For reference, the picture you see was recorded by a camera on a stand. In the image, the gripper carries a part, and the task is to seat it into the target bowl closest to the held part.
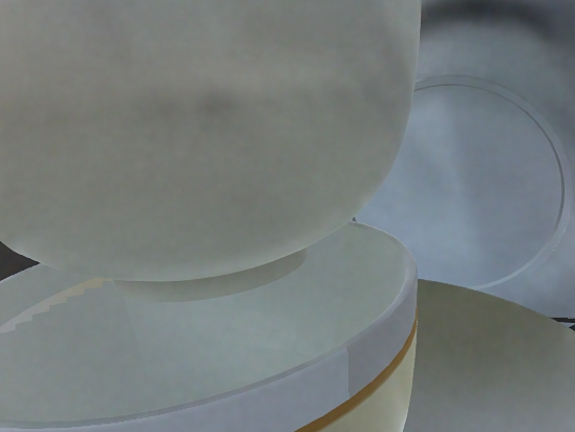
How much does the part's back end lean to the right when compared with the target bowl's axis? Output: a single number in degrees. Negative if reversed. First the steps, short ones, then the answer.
Leading end at (213, 262)
50 mm back along its center line: (187, 67)
If it were straight, that would be at (182, 67)
The difference has a component of 4.8 px to the right
At about 4.27 px/mm, that's 4.8 / 4.27 = 1.1 mm
Its back end leans asin(1.1 / 50) = 1° that way, so its leading end points to the left
Answer: 1

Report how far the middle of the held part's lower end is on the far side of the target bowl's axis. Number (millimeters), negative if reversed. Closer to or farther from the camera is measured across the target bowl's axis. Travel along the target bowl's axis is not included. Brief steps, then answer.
Leading end at (213, 262), target bowl at (189, 280)
Gap along the axis ≈ 2.2 mm
Pushed straight in, it lands at (215, 270)
Its miss has a component of 4.3 px further from the camera
Scale that way ≈ 1.36 px/mm
Offset = 4.3 / 1.36 = 3.2 mm
Answer: 3.2

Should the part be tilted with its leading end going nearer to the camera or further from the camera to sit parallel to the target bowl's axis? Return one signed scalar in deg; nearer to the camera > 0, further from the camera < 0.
-1

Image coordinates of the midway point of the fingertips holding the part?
(28, 87)

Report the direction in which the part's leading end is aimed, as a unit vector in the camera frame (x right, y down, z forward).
[0.09, 0.98, 0.18]

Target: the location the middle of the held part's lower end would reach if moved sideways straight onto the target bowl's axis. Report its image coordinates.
(188, 272)
